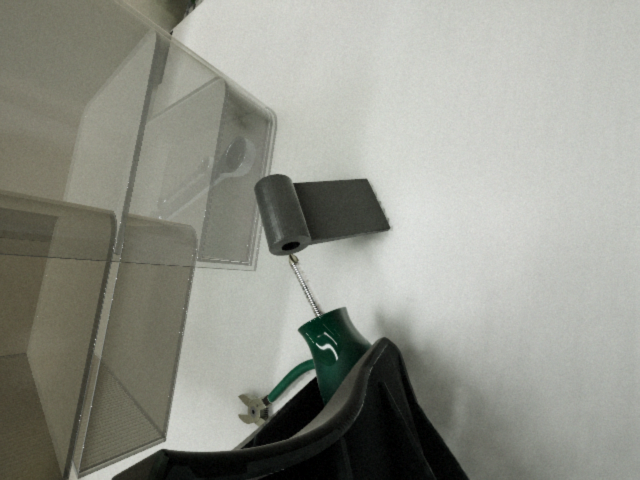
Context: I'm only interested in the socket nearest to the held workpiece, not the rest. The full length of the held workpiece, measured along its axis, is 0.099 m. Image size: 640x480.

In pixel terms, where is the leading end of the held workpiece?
[290, 254]
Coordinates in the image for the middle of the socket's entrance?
[290, 246]
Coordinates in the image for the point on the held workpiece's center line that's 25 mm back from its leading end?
[308, 292]
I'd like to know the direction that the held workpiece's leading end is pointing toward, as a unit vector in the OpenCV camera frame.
[-0.45, -0.82, 0.34]
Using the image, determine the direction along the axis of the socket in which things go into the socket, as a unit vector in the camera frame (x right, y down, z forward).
[-0.30, -0.87, 0.39]
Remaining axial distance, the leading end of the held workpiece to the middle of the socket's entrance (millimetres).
2 mm
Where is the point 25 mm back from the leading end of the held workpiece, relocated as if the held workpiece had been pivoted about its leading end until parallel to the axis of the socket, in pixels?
[301, 294]
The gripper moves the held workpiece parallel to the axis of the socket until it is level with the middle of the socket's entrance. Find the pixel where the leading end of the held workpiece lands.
[289, 251]
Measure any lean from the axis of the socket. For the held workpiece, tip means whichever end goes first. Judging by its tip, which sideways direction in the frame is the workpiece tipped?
Left
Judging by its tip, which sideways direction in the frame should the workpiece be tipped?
Right
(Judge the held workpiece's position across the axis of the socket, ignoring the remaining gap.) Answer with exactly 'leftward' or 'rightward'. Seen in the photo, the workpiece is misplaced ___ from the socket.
leftward
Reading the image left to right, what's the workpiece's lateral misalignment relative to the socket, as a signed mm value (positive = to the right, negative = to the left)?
-2 mm
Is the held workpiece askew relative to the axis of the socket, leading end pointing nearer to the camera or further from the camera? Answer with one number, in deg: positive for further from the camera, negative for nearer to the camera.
-2
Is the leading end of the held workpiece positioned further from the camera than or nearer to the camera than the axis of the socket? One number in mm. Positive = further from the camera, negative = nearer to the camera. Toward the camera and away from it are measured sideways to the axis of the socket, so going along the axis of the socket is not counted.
+6
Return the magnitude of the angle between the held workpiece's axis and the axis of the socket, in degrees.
10
